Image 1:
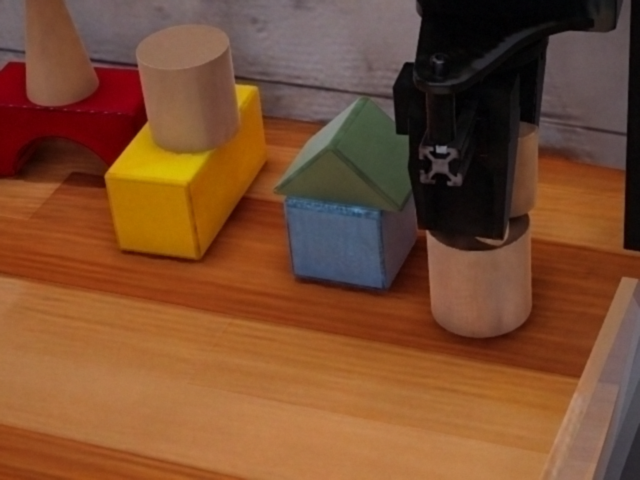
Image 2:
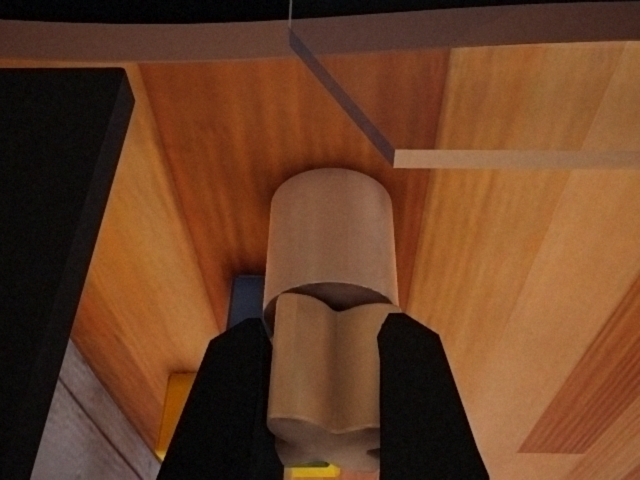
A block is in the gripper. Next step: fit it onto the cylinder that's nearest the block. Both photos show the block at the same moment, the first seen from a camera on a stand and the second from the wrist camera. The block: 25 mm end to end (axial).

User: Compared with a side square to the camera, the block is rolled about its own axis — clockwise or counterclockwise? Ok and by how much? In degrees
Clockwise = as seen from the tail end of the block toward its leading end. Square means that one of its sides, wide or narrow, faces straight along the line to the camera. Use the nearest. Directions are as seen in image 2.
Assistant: 10 degrees clockwise
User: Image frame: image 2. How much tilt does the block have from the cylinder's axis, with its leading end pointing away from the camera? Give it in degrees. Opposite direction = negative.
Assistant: 1
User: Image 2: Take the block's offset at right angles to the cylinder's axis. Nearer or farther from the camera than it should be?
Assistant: nearer
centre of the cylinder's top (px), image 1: [477, 220]
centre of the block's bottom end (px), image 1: [480, 213]
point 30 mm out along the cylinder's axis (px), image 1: [474, 127]
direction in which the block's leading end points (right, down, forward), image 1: [0.07, 0.82, 0.57]
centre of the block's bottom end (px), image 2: [330, 328]
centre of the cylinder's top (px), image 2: [330, 319]
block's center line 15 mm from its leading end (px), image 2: [328, 396]
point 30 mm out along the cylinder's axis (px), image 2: [329, 463]
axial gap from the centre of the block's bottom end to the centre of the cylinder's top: 2 mm
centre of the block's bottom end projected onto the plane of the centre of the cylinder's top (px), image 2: [330, 317]
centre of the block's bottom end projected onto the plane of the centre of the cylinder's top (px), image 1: [480, 220]
